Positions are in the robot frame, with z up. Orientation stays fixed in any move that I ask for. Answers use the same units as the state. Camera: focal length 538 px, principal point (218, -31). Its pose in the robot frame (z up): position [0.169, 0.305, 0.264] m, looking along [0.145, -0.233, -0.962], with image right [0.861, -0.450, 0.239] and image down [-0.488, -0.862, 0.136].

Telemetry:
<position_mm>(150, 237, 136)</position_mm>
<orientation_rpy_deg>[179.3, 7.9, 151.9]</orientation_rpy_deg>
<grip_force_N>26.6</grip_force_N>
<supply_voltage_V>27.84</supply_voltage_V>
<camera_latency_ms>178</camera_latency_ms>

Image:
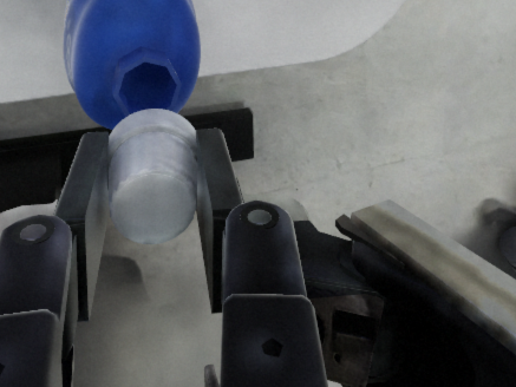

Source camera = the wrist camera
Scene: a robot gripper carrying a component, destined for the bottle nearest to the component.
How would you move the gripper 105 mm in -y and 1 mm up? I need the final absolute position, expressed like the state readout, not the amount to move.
(150, 132, 137)
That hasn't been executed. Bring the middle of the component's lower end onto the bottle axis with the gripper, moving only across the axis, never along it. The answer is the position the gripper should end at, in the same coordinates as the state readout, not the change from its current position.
(156, 246, 136)
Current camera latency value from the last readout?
178 ms
